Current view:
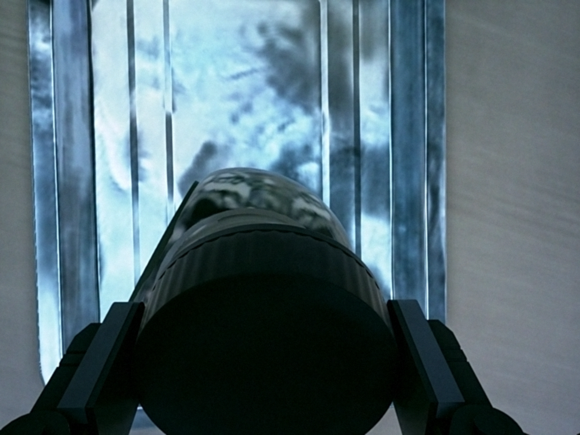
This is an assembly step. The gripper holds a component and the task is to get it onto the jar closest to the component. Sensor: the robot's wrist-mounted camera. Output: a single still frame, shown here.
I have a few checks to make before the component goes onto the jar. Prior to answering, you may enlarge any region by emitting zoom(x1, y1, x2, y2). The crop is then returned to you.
zoom(100, 80, 450, 430)
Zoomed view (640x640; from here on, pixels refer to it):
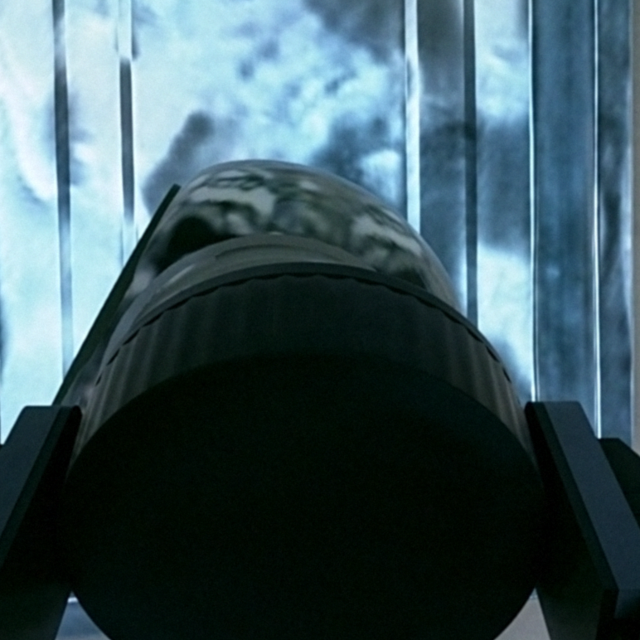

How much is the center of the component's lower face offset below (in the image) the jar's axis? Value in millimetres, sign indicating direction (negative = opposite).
0

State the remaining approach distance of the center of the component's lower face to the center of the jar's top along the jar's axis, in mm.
Can't tell exactly when looking along the axis: roughly 16 to 33 mm. A look from the side would settle it.
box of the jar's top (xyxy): [110, 257, 438, 585]
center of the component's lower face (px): (305, 448)
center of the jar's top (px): (278, 422)
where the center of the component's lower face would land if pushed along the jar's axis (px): (293, 420)
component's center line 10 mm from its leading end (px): (304, 498)
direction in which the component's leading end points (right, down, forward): [-0.03, -0.48, 0.88]

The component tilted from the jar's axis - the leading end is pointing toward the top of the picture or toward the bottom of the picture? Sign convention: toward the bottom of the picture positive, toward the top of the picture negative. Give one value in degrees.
-27

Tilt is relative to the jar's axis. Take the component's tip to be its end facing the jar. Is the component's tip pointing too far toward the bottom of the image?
No
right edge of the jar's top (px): (440, 416)

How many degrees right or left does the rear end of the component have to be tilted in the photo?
6° right.
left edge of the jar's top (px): (106, 428)
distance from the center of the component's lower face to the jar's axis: 3 mm
